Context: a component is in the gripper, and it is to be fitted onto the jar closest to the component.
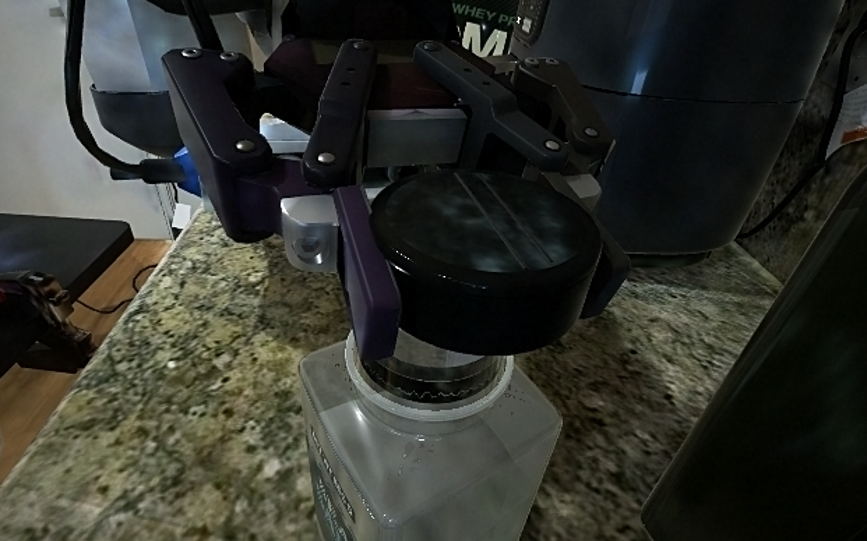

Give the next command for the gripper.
Move the component 10 mm to the left and 14 mm further from the camera. Then guide it straight on.

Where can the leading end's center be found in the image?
[474, 279]

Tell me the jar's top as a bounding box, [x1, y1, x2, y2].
[355, 266, 511, 371]

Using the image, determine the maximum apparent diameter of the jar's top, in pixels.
157

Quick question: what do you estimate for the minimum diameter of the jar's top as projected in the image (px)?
104

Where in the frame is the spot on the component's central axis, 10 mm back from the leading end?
[479, 247]

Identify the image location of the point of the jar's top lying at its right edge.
[512, 322]

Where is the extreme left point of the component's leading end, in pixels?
[370, 266]

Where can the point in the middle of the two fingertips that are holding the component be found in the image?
[510, 321]

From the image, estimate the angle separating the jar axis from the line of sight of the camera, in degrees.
49

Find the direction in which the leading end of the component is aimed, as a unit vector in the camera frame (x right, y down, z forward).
[-0.08, 0.82, 0.57]

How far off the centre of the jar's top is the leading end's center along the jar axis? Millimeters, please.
25 mm

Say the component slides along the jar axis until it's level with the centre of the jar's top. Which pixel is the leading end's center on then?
[463, 347]

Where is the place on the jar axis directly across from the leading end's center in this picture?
[440, 246]

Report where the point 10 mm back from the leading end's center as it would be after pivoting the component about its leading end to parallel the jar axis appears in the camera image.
[479, 247]

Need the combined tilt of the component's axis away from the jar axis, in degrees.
0
